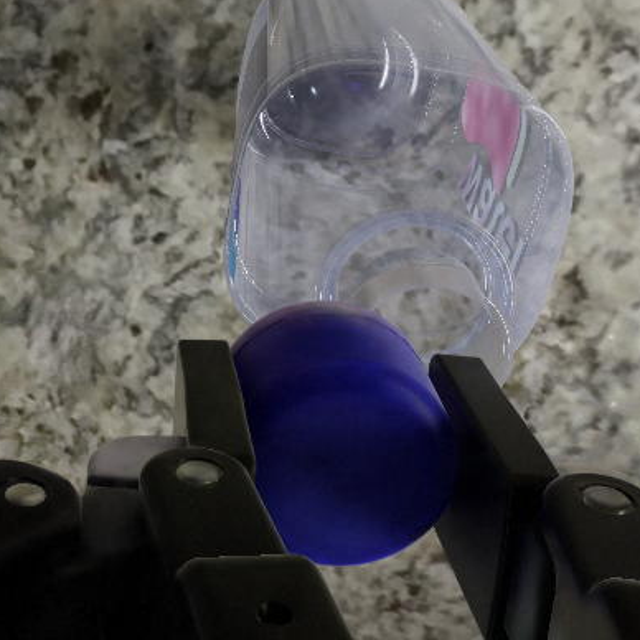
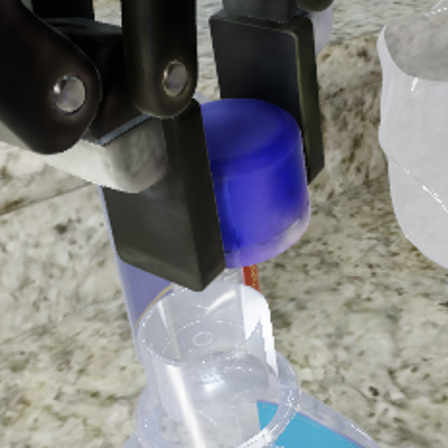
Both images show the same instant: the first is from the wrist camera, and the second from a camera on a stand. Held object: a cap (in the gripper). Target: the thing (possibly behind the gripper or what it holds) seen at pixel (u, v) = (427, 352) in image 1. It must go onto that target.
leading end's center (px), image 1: [319, 397]
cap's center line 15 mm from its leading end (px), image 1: [336, 449]
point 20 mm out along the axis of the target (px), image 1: [448, 421]
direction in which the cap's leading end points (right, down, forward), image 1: [0.06, -0.26, 0.96]
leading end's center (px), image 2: [236, 219]
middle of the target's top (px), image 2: [203, 319]
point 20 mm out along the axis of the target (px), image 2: [187, 230]
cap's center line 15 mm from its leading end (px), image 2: [226, 158]
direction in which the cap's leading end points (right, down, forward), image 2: [0.08, 0.88, 0.47]
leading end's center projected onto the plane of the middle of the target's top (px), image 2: [244, 268]
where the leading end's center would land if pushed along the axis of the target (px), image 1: [315, 357]

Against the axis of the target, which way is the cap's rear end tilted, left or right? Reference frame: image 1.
right

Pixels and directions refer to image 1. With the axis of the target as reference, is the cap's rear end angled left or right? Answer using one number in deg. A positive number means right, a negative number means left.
6

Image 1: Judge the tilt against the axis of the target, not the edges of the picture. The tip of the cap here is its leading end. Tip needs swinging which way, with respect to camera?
Toward the camera.

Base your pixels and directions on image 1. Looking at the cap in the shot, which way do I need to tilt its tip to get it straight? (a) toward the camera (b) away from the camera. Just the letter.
a

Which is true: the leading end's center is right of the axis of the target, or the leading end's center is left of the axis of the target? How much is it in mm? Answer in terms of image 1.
16.9 mm left

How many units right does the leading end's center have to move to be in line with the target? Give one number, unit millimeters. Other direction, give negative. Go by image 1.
16.9

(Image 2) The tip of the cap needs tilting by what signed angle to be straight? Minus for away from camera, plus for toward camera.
+6°

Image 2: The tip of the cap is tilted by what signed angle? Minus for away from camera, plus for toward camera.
-6°
